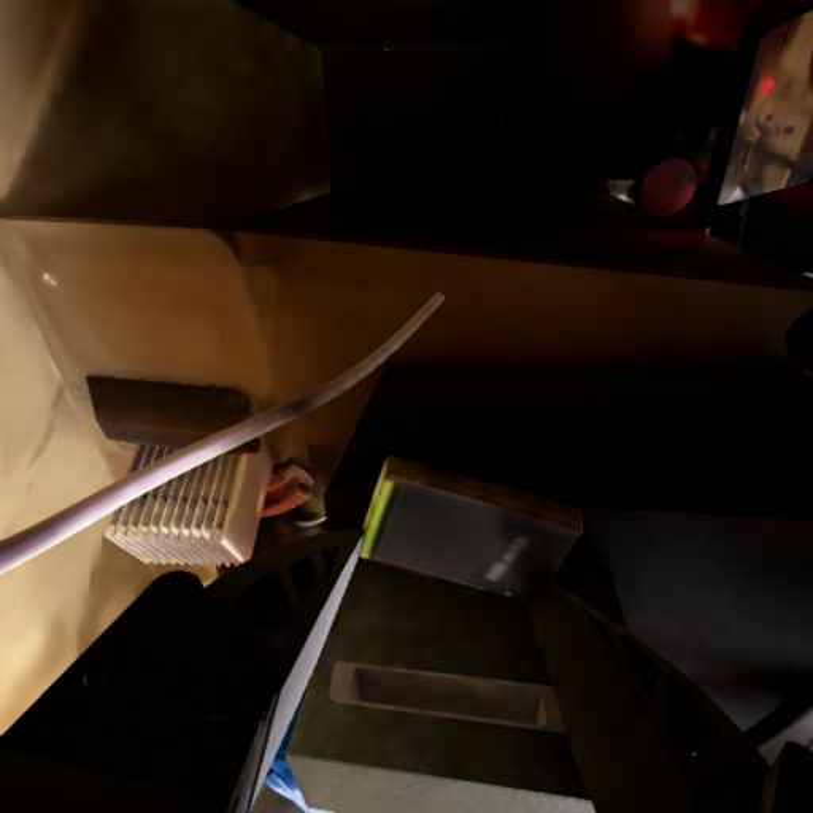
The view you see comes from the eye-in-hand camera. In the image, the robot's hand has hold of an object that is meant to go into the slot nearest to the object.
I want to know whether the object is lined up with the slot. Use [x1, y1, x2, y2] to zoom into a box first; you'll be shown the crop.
[280, 423, 670, 813]
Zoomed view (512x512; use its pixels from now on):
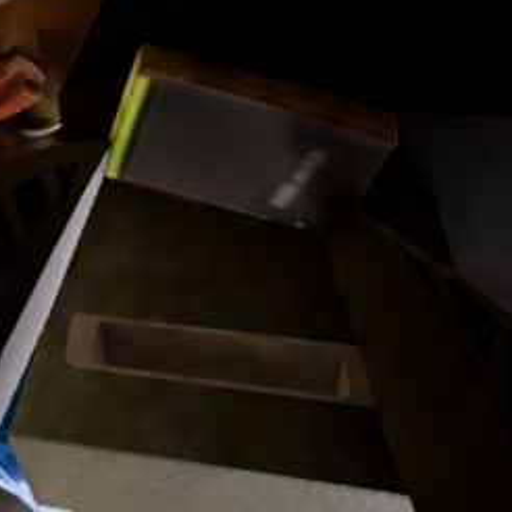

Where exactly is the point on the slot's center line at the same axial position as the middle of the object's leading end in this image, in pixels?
(211, 268)

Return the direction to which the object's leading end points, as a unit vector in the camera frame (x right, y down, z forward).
[-0.19, 0.81, 0.56]

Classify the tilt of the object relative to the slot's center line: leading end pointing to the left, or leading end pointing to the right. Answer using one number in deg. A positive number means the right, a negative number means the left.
-15

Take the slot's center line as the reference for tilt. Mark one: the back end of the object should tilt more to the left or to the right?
left

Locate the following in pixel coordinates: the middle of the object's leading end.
(219, 199)

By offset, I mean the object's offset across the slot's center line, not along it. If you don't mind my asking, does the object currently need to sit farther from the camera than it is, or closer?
closer

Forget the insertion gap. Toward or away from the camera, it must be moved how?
Toward the camera

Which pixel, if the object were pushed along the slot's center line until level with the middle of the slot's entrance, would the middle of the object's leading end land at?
(221, 286)

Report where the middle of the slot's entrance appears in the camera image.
(215, 356)

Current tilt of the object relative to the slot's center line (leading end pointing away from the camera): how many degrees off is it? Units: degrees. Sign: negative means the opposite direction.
4

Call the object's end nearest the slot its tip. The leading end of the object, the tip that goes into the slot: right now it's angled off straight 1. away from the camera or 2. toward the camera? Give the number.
1

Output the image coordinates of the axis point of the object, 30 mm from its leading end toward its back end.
(253, 114)

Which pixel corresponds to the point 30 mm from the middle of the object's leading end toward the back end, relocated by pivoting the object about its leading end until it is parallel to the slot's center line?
(215, 103)

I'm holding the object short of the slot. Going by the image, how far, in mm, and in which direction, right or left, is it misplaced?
2.3 mm, right

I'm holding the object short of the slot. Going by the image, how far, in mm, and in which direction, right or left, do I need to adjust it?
2.3 mm, left

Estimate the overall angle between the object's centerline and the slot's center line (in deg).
16°
